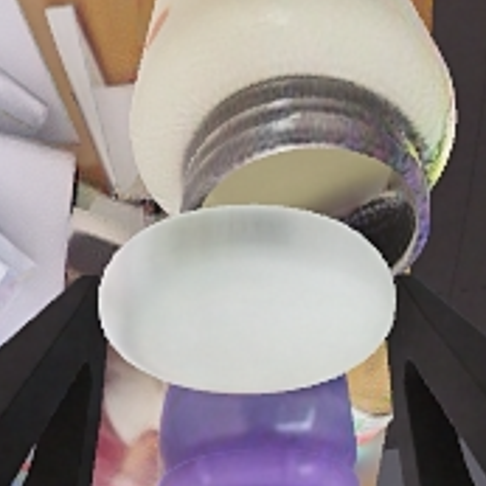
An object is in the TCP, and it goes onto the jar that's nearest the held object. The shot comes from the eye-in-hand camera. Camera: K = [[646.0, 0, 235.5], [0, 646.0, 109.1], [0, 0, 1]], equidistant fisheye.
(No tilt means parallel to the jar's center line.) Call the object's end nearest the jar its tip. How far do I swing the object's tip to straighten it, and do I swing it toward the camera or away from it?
10°, away from the camera

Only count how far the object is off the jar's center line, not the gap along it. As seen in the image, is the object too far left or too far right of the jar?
Too far left

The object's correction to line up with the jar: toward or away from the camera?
Away

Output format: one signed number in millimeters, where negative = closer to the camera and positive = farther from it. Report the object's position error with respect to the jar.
-1.3
